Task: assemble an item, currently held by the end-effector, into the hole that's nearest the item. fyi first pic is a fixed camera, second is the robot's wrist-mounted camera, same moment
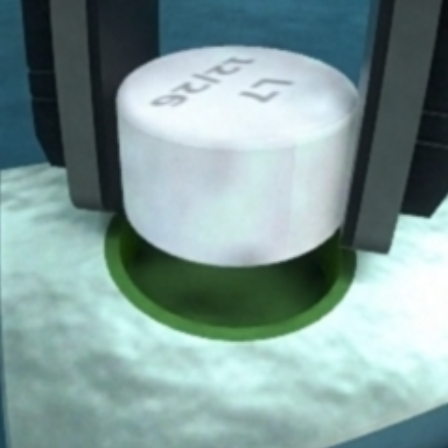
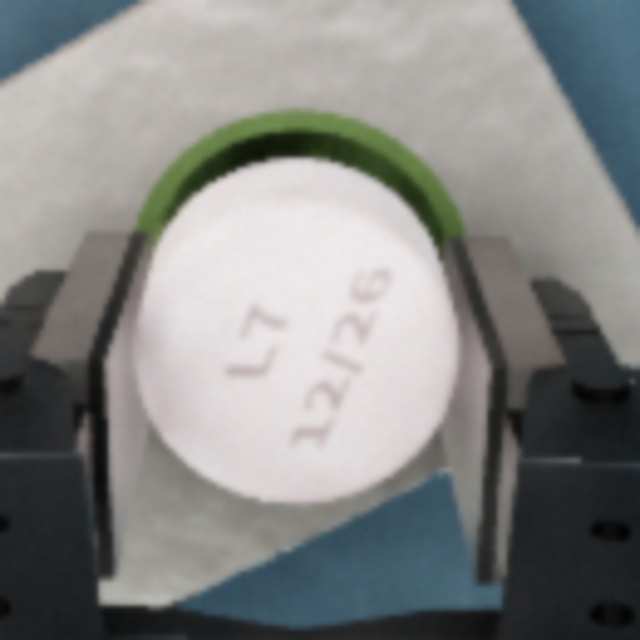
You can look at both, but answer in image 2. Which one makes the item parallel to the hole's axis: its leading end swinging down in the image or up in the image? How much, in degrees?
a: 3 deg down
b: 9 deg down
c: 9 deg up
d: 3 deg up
a
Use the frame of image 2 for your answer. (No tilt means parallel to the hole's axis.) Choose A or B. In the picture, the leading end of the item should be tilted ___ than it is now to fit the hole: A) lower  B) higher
A
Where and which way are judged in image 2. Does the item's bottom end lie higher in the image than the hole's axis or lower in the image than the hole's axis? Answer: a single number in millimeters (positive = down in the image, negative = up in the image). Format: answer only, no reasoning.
0.4
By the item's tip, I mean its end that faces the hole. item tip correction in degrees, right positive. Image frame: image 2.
4
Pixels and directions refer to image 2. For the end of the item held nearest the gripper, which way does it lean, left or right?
right
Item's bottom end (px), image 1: (235, 194)
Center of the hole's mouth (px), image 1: (231, 239)
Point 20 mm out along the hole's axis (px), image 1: (242, 126)
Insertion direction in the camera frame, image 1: [-0.08, 0.76, 0.65]
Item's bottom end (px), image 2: (296, 303)
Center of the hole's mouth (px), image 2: (299, 281)
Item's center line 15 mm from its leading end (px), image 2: (298, 349)
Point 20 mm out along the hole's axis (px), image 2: (288, 329)
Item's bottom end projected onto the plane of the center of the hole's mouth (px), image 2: (300, 284)
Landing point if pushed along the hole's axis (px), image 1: (231, 237)
